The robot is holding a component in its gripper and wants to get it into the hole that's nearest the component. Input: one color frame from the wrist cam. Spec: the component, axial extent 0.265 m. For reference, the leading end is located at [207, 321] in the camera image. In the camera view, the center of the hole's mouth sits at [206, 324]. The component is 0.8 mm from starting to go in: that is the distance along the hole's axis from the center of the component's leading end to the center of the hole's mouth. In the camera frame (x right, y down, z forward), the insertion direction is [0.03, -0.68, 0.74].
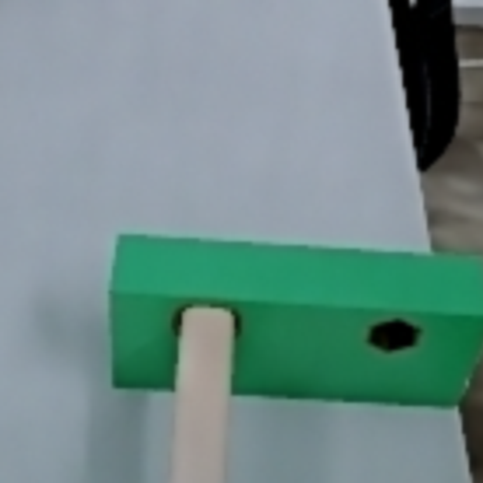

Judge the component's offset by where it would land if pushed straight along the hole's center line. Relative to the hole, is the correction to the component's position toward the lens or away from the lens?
Away from the lens

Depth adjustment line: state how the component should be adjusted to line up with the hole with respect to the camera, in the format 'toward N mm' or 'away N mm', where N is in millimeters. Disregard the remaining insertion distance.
away 2.4 mm

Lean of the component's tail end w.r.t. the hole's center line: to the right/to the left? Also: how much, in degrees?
left, 0.8°

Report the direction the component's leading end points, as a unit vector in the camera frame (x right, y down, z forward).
[0.04, -0.68, 0.73]

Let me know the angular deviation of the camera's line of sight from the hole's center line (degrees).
54.0°

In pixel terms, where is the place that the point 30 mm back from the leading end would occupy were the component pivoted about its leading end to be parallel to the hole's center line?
[202, 426]

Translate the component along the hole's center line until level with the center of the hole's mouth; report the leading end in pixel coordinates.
[207, 318]

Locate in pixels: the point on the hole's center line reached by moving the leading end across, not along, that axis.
[206, 326]
